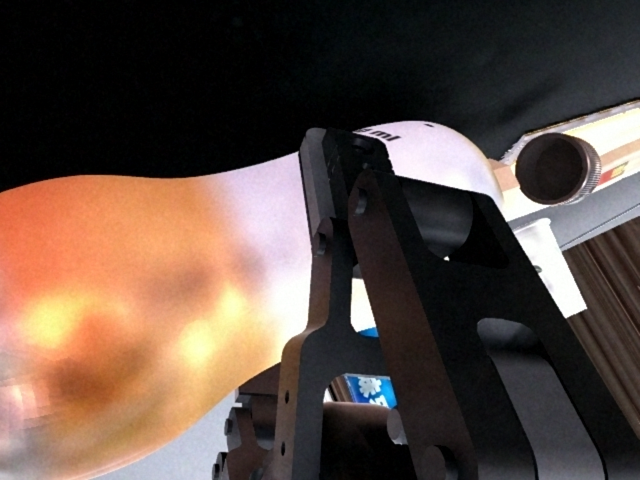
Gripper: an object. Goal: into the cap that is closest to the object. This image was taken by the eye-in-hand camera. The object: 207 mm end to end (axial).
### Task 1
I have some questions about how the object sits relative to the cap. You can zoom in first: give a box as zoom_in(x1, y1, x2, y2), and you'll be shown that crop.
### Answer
zoom_in(370, 20, 640, 290)
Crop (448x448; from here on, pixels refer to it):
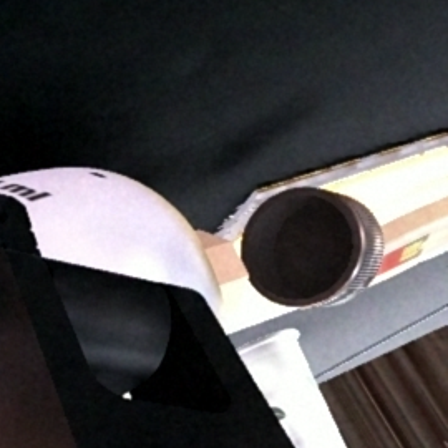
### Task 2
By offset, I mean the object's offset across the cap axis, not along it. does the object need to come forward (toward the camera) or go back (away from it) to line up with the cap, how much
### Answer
forward, 19 mm
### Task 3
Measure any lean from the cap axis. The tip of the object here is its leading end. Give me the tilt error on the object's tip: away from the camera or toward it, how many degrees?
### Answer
Toward the camera, 4°
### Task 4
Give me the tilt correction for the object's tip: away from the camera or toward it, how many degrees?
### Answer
Away from the camera, 4°
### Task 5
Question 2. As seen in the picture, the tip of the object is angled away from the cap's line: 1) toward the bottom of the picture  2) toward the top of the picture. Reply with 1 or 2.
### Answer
2
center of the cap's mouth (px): (298, 247)
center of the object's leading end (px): (204, 277)
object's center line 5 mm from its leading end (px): (193, 281)
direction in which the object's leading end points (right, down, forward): [0.75, -0.23, 0.62]
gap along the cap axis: 11 mm
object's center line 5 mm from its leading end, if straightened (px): (195, 277)
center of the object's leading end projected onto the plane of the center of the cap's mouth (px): (223, 278)
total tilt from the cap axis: 13 degrees
